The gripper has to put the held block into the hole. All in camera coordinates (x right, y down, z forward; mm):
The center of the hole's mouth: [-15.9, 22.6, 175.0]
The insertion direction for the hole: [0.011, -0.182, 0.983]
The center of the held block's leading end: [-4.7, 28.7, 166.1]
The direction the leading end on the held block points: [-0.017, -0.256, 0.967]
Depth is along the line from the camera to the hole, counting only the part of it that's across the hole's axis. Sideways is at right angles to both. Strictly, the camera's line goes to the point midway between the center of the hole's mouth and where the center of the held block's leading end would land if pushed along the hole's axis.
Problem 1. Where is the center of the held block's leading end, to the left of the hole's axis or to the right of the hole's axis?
right
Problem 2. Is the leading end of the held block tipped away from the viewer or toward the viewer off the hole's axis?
toward
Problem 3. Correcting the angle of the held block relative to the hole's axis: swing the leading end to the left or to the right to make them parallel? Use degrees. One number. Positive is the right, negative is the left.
3
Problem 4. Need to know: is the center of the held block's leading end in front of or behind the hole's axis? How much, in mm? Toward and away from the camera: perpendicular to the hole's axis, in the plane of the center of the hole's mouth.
behind, 2 mm
